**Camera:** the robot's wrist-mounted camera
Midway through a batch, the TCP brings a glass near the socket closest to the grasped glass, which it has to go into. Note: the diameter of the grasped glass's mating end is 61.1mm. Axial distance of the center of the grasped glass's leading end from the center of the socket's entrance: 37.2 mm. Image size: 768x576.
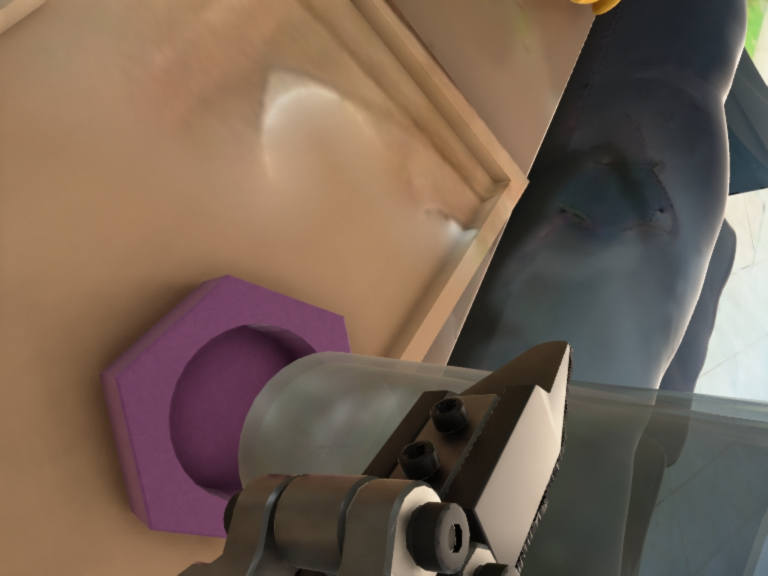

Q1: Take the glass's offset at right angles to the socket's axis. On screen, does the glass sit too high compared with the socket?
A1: No

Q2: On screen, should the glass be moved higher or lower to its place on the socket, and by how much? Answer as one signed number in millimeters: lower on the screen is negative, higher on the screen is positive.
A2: +5 mm

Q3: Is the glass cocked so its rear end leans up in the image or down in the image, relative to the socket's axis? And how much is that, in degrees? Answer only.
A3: 5° down

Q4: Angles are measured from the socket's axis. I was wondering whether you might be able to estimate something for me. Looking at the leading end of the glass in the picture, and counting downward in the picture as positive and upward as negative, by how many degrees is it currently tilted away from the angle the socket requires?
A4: -5°

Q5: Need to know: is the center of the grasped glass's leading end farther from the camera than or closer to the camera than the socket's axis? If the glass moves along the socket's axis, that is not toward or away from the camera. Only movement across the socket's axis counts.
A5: farther

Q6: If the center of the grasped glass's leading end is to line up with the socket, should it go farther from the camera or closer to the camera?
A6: closer
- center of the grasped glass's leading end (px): [326, 443]
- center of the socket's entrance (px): [258, 411]
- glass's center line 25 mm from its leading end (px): [368, 461]
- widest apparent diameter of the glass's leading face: 191 px
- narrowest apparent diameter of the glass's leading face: 155 px
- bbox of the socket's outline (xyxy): [169, 324, 333, 502]
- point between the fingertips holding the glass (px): [601, 467]
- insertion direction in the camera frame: [-0.57, 0.08, 0.81]
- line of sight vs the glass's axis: 33°
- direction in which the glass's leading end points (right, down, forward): [-0.57, -0.01, 0.82]
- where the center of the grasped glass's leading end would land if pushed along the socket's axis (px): [277, 430]
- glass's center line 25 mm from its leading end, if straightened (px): [368, 454]
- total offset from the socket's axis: 11 mm
